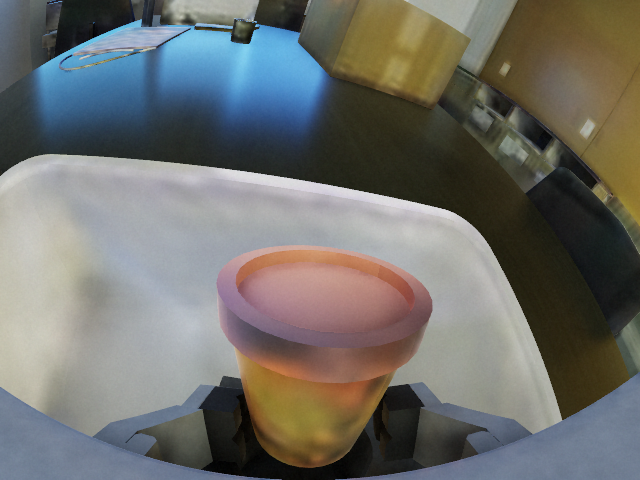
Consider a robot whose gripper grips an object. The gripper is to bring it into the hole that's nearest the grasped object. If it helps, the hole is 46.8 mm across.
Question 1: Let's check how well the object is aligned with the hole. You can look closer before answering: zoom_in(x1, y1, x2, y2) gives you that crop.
zoom_in(80, 130, 430, 480)
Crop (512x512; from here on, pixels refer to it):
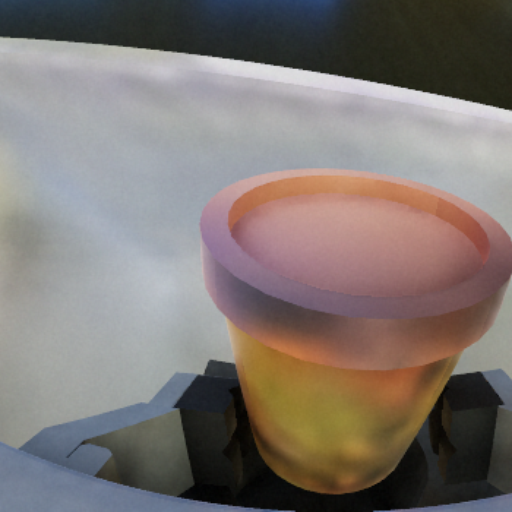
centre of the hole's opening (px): (326,457)
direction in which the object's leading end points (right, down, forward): [-0.11, 0.95, 0.29]
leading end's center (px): (330,430)
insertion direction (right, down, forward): [-0.14, 0.98, 0.16]

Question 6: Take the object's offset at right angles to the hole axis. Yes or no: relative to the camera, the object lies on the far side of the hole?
Yes

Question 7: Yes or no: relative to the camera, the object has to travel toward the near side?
Yes
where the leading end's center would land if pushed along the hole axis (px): (328,445)

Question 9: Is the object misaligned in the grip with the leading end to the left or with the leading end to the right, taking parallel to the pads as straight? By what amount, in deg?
left, 7°
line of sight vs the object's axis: 36°

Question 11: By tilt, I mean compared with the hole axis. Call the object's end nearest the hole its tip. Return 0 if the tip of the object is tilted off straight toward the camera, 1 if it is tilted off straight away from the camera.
1

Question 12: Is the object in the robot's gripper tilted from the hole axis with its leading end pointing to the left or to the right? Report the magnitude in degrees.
right, 1°

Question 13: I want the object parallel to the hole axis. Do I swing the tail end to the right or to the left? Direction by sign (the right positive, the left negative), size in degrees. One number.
1
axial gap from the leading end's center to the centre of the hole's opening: 5.5 mm
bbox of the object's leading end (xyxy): [253, 377, 406, 494]
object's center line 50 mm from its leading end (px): (357,244)
